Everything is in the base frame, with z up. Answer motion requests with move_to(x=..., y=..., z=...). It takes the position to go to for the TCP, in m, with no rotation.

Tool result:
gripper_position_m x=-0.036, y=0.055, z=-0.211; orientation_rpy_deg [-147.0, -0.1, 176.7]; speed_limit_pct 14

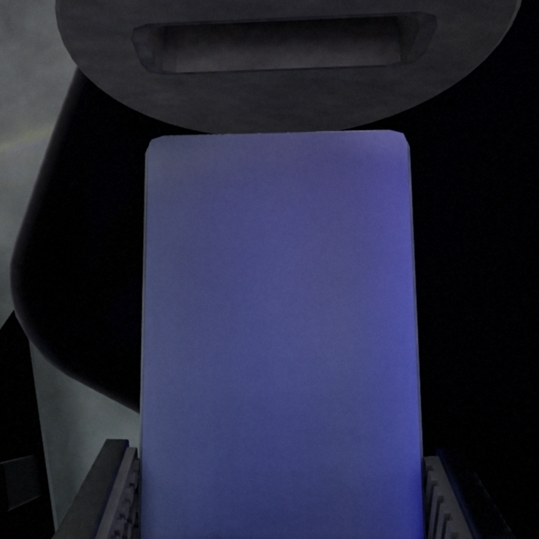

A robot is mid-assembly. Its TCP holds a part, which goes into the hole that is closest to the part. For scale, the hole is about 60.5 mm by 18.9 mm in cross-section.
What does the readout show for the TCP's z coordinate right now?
-0.211 m
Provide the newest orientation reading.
[-147.0, -0.1, 176.7]
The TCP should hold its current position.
move_to(x=-0.036, y=0.055, z=-0.211)
